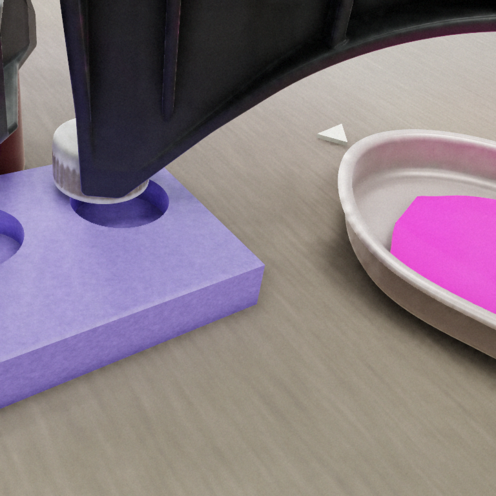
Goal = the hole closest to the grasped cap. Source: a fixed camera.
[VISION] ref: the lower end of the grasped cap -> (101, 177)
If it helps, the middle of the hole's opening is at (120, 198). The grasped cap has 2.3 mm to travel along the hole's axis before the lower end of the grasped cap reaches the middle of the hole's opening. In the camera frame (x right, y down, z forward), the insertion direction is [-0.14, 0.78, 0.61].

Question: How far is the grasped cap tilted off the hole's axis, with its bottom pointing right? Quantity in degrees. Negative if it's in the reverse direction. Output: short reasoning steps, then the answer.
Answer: Bottom at (101, 177)
10 mm back along its center line: (102, 150)
If it were straight, that would be at (101, 150)
The difference has a component of 0.5 px right
At about 3.28 px/mm, that's 0.5 / 3.28 = 0.2 mm
Its rear end leans asin(0.2 / 10) = 1° that way, so its bottom points left
So: -1

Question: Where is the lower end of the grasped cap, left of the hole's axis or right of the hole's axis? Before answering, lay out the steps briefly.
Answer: Bottom at (101, 177), hole at (120, 198)
Gap along the axis ≈ 2.3 mm
Pushed straight in, it lands at (101, 183)
Its miss has a component of 18.5 px left
Scale that way ≈ 3.18 px/mm
Offset = 18.5 / 3.18 = 5.8 mm
So: Left

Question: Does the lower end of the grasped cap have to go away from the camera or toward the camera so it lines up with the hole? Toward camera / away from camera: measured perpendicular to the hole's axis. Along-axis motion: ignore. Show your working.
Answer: Bottom at (101, 177), hole at (120, 198)
Gap along the axis ≈ 2.3 mm
Pushed straight in, it lands at (101, 183)
Its miss has a component of 14.9 px away from the camera
Scale that way ≈ 1.72 px/mm
Offset = 14.9 / 1.72 = 8.7 mm
So: Toward
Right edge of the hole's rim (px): (168, 199)
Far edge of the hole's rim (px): (119, 173)
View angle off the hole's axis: 56°
